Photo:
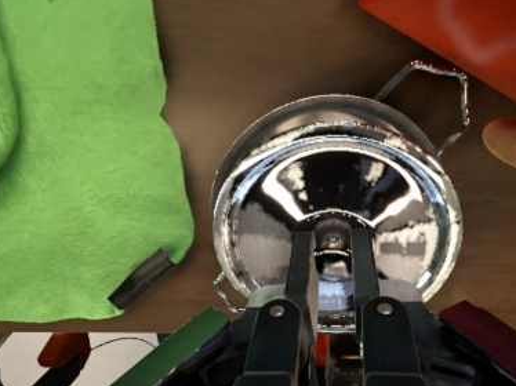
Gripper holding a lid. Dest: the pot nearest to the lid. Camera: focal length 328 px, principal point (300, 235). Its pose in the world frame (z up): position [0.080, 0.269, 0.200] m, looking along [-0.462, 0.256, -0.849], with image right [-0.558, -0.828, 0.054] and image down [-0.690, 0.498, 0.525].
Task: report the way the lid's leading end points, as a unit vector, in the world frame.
[-0.07, -0.11, -0.99]
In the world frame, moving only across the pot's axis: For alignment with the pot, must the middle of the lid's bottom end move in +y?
no
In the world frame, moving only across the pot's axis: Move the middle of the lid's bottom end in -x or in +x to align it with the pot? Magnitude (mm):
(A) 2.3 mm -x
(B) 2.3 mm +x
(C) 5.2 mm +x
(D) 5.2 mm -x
C
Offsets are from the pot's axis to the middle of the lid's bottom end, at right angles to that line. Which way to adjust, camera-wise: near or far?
Near.
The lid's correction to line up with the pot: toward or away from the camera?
Toward
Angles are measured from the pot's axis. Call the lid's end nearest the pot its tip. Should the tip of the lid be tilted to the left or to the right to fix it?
The tip should be tilted to the left.
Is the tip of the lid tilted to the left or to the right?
The tip is tilted to the right.
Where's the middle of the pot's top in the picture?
(328, 219)
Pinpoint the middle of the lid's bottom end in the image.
(333, 244)
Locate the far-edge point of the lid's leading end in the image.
(354, 328)
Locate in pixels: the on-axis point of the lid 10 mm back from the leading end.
(333, 259)
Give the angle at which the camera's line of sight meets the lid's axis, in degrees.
34
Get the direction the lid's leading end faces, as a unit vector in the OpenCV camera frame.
[0.08, -0.53, 0.84]
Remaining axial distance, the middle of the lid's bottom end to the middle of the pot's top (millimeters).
10.8 mm
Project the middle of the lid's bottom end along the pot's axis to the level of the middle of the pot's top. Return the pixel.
(329, 231)
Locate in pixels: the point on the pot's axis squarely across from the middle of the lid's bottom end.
(332, 232)
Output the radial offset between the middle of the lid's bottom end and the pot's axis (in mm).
5.8
